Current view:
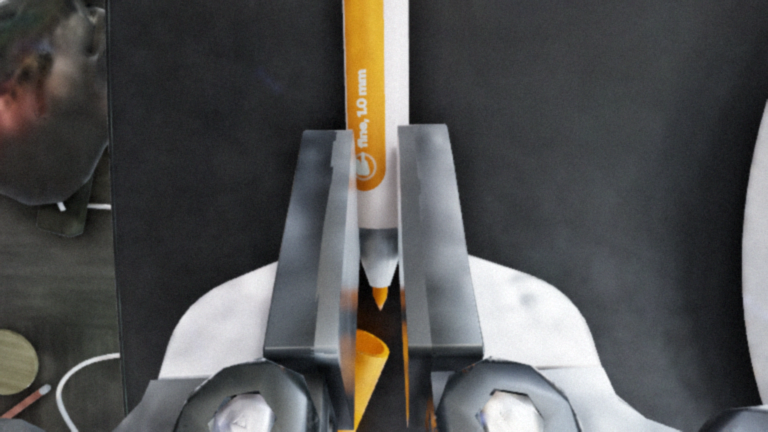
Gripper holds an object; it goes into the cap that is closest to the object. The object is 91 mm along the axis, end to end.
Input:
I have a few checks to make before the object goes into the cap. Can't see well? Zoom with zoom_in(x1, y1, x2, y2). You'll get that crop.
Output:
zoom_in(270, 80, 570, 380)
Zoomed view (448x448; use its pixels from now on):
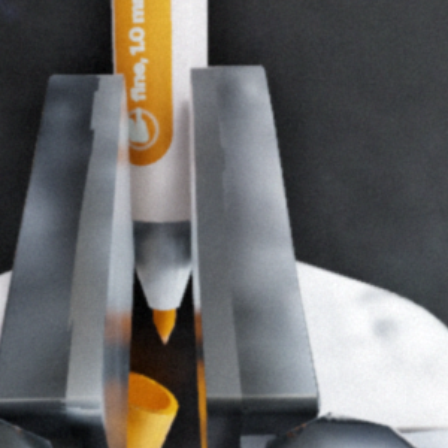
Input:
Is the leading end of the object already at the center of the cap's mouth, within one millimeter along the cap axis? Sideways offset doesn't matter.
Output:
No
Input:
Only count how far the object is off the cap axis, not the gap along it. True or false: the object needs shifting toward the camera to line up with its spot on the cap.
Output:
False
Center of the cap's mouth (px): [140, 391]
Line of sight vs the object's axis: 68.7°
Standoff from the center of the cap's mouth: 7.8 mm
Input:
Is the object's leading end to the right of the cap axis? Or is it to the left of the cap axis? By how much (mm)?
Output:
Right, 0.6 mm
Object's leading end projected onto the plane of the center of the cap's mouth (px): [140, 402]
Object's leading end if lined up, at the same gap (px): [163, 335]
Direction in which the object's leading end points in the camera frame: [0.02, 0.99, 0.17]
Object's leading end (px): [164, 345]
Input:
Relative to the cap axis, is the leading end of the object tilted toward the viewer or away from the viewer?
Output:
Away
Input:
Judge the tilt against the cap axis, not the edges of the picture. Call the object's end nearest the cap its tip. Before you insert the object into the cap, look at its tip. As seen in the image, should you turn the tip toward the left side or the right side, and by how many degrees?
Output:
The left side, 22.6 degrees
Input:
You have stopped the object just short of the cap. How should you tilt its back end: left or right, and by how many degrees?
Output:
Right, 22.6°
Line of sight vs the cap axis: 67.0°
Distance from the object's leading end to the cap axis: 3.3 mm
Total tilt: 23.0°
